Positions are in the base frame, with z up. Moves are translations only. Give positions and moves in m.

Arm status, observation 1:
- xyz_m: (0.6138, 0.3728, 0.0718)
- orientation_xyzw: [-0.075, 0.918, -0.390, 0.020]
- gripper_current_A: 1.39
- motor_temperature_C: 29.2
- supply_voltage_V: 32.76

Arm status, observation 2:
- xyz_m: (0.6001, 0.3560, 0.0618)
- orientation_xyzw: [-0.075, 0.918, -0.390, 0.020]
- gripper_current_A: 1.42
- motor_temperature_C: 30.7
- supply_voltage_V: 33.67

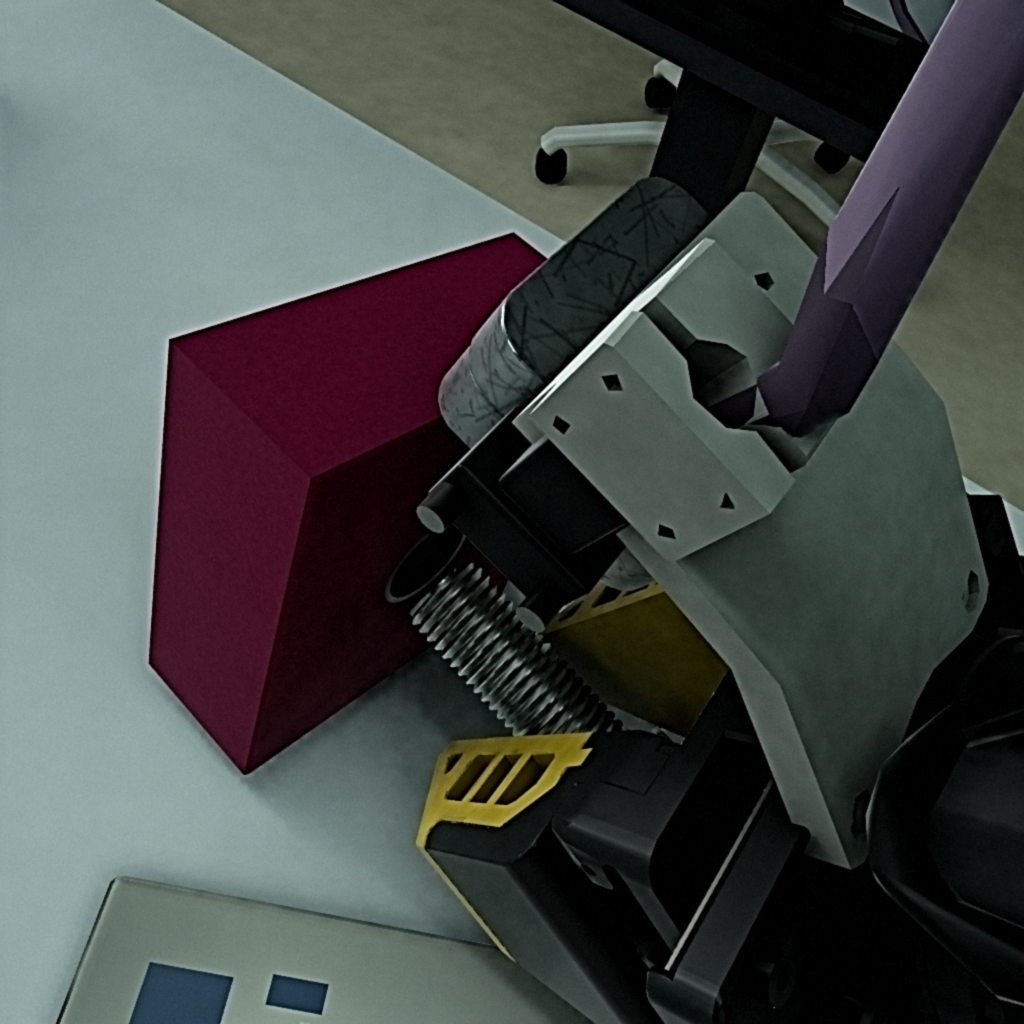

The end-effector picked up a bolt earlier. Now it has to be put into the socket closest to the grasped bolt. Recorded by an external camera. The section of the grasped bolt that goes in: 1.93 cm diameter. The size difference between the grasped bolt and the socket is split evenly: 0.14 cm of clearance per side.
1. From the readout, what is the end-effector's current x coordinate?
0.6001
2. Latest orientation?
[-0.075, 0.918, -0.390, 0.020]
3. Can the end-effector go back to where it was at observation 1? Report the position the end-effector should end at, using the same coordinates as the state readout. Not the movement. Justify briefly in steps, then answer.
Now at (0.6001, 0.3560, 0.0618)
Move by (0.0137, 0.0168, 0.0100)
x: 0.6001 + 0.0137 = 0.6138
y: 0.3560 + 0.0168 = 0.3728
z: 0.0618 + 0.0100 = 0.0718
Final answer: (0.6138, 0.3728, 0.0718)
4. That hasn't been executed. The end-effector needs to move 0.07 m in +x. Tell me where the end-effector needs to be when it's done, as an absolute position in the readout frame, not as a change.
(0.6701, 0.3560, 0.0618)
